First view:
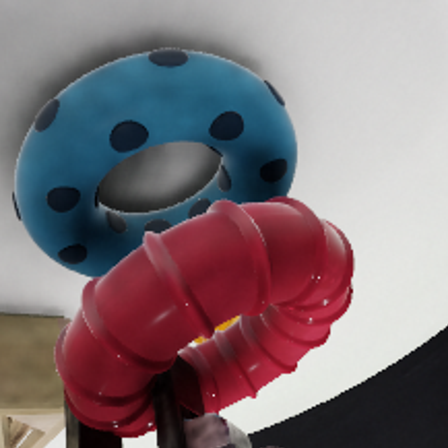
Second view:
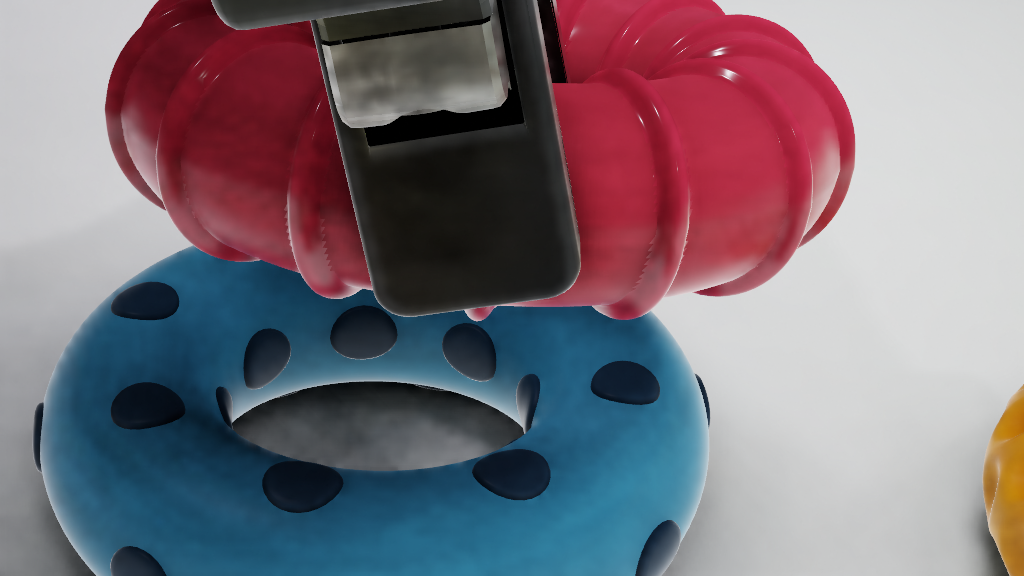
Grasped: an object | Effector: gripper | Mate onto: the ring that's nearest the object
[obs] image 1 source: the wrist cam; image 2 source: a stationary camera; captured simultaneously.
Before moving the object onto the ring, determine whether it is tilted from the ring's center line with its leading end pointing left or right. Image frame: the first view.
left
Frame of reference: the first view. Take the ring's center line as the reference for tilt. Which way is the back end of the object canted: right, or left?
It's canted right.
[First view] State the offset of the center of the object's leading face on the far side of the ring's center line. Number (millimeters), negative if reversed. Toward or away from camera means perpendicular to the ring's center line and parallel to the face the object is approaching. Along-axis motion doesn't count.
+14.1
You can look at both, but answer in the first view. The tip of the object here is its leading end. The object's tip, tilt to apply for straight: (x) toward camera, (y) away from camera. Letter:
x
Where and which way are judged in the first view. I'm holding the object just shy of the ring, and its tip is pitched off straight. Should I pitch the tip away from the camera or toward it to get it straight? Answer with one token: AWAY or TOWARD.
TOWARD
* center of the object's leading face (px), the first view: [192, 296]
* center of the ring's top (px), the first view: [172, 214]
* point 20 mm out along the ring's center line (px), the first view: [189, 265]
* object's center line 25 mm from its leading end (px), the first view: [229, 361]
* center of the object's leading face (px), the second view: [473, 223]
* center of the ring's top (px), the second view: [378, 334]
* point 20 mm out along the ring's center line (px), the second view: [381, 211]
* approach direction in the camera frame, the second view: [-0.06, 0.86, 0.51]
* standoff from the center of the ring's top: 22.6 mm
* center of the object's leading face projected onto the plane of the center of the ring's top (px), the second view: [466, 364]
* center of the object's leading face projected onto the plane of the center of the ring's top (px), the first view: [174, 240]
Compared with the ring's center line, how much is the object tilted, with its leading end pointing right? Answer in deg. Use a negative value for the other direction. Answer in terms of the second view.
-2
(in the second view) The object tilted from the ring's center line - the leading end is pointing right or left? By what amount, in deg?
left, 2 degrees
